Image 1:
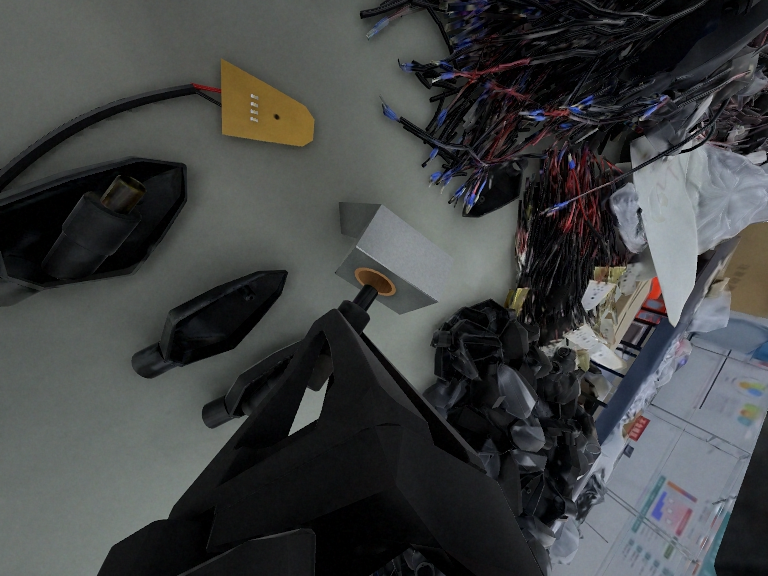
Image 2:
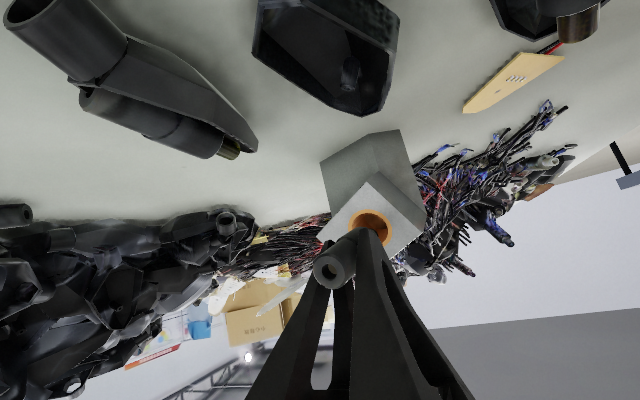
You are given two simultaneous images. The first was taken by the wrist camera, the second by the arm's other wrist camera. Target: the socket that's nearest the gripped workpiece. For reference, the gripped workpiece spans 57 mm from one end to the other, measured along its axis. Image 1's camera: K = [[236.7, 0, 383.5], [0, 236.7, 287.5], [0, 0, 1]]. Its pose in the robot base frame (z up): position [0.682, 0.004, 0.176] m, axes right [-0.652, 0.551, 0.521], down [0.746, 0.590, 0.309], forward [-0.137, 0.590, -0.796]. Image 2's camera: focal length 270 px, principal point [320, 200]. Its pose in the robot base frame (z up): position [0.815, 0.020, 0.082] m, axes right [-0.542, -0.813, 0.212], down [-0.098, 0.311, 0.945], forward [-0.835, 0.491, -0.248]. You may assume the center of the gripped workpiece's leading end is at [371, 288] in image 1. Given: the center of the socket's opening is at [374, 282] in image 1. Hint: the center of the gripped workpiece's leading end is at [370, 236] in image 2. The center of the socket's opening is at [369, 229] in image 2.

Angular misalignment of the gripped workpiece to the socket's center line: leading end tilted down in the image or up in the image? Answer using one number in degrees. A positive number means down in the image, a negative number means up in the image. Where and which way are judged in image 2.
9
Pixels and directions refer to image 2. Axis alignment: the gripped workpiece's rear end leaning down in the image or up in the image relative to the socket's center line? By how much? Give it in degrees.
up, 9°
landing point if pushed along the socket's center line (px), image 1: [375, 280]
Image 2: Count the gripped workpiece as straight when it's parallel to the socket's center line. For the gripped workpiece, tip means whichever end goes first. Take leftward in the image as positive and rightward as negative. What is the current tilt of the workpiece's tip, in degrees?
-2°
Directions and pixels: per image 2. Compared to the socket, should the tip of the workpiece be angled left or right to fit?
Left.
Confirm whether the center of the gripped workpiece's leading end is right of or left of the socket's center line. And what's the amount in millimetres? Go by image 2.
right, 2.3 mm
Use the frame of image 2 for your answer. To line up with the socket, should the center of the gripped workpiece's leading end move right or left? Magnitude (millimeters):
left, 2.3 mm
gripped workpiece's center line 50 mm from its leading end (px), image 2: [336, 265]
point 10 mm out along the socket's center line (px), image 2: [364, 236]
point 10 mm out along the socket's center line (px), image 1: [367, 296]
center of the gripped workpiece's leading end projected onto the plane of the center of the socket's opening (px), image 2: [373, 232]
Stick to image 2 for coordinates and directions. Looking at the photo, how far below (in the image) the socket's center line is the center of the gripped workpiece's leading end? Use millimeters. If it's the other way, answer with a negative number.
1.2
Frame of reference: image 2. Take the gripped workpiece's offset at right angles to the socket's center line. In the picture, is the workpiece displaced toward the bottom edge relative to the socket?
Yes
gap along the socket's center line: 5.6 mm
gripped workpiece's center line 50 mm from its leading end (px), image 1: [314, 370]
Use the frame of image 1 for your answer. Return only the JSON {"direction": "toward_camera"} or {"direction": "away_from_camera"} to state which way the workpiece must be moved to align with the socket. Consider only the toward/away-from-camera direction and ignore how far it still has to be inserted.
{"direction": "away_from_camera"}
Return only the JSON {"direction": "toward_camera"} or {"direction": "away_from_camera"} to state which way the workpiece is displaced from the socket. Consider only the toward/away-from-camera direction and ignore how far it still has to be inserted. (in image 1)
{"direction": "toward_camera"}
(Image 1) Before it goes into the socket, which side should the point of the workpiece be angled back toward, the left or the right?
It should be angled back toward the left.
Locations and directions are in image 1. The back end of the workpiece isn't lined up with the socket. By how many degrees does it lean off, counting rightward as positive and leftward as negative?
-7°
